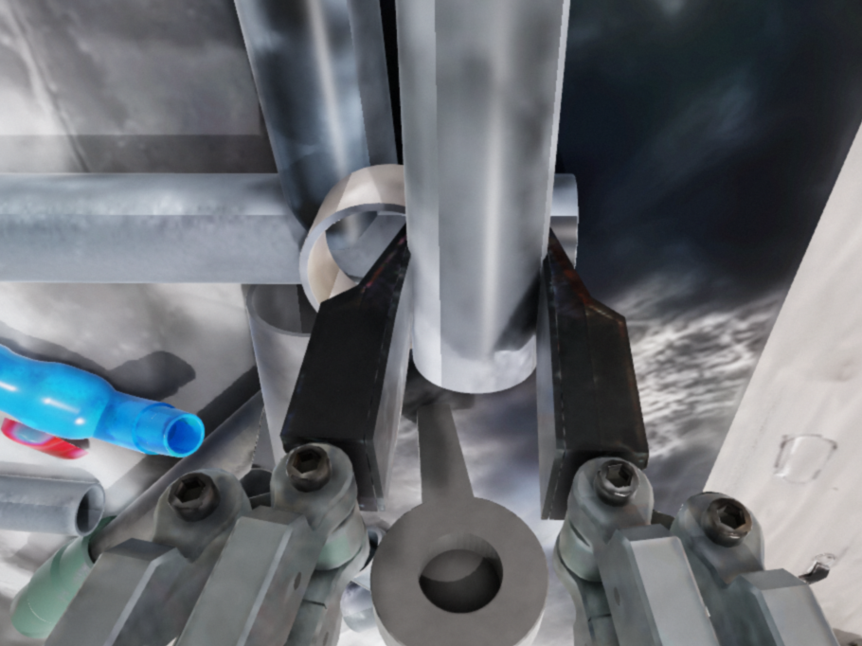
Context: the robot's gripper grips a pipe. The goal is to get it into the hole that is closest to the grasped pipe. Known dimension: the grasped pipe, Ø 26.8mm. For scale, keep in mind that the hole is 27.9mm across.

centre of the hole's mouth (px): (460, 570)
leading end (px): (475, 355)
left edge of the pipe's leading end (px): (413, 353)
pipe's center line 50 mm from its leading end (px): (480, 115)
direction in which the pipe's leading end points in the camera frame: [-0.02, 0.83, 0.56]
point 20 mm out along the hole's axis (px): (462, 538)
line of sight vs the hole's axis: 27.6°
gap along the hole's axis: 98 mm
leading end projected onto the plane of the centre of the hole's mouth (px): (461, 576)

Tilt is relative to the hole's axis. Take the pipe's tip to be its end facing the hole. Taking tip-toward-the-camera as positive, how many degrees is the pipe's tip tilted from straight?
7.9 degrees

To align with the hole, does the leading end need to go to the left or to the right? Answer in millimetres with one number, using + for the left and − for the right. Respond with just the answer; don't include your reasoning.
0

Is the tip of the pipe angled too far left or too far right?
Too far right

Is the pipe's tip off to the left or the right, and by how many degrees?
The right, 2.0°

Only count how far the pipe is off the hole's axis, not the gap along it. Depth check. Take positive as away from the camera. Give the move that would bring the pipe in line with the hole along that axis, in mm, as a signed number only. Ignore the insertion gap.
+2

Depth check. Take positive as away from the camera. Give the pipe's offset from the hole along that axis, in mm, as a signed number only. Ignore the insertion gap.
-2
